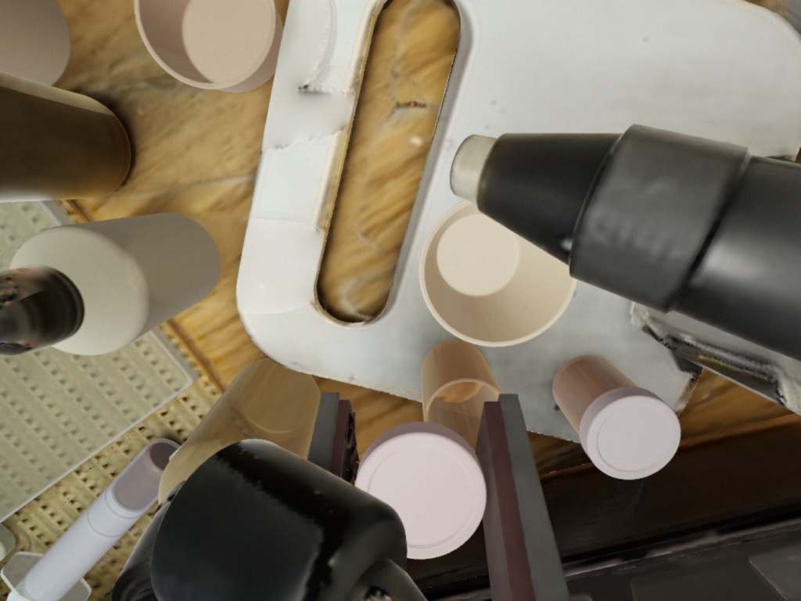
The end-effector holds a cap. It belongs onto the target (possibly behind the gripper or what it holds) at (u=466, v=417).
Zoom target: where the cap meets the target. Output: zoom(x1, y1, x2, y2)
zoom(280, 251, 630, 601)
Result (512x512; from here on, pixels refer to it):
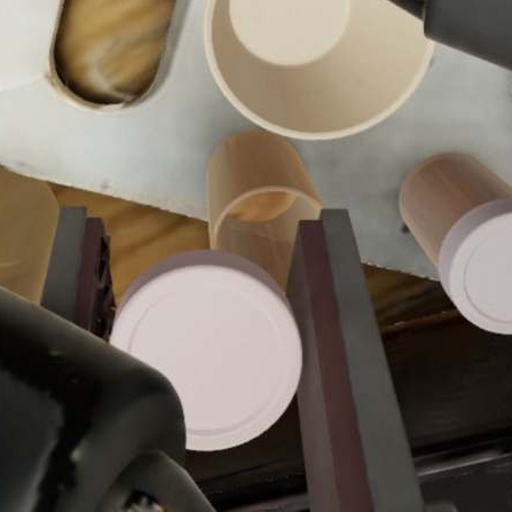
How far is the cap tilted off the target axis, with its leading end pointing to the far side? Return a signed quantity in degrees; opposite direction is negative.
10
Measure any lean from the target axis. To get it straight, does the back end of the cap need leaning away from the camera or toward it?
Away from the camera
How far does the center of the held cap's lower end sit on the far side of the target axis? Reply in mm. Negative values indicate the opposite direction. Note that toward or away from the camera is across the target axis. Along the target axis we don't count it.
-5
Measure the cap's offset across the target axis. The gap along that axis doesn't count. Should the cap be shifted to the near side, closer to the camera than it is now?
No
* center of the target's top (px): x=272, y=244
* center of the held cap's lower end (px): x=204, y=338
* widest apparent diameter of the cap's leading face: 184 px
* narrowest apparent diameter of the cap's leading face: 176 px
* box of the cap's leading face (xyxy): [112, 248, 296, 426]
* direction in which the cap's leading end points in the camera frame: [0.02, -0.08, 1.00]
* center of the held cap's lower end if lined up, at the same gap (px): x=305, y=357
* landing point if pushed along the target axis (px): x=196, y=229
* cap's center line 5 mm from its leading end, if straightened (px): x=206, y=364
